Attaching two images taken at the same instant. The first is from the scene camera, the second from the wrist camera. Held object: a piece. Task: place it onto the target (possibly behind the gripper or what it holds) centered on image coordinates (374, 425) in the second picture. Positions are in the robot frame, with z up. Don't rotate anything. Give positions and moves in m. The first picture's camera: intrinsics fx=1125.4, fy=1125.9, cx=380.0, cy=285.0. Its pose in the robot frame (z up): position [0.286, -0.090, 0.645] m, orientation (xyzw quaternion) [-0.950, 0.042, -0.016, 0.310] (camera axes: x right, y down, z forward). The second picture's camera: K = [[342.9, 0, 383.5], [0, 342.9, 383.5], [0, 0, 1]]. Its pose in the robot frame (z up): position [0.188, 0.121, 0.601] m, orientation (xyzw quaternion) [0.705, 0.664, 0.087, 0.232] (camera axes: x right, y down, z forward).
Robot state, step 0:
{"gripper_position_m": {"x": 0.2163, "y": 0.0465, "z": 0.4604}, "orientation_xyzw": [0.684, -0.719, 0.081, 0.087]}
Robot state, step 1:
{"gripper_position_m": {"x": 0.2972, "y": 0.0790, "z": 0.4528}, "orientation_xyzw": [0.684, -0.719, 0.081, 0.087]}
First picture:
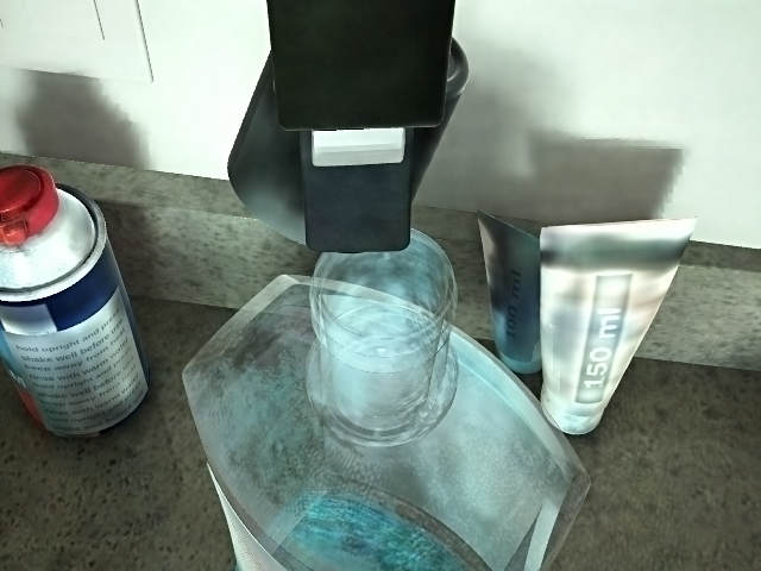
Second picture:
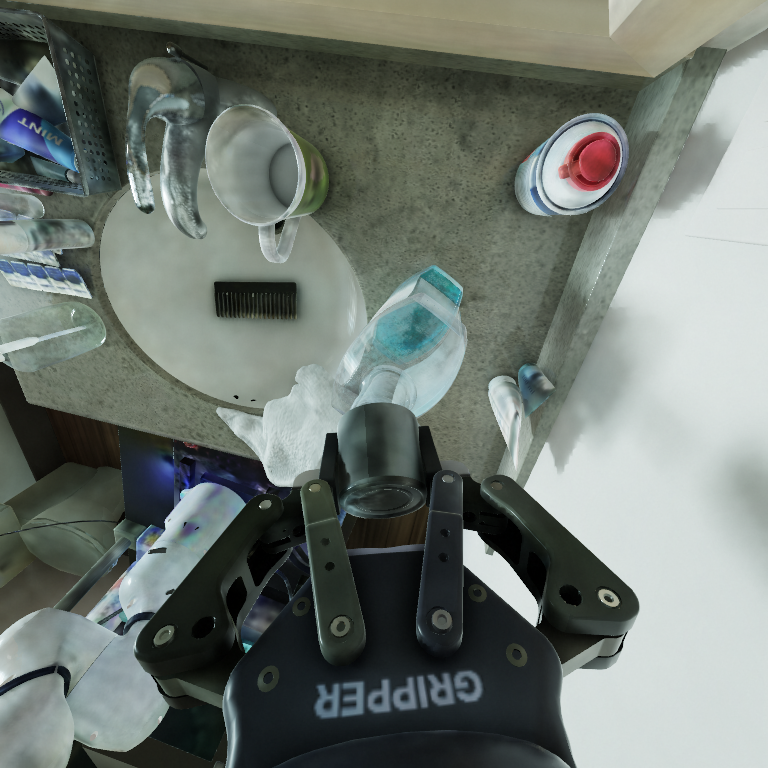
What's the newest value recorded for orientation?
[0.684, -0.719, 0.081, 0.087]
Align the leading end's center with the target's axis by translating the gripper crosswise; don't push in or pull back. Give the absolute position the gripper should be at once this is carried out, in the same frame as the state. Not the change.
{"x": 0.3117, "y": 0.0708, "z": 0.4528}
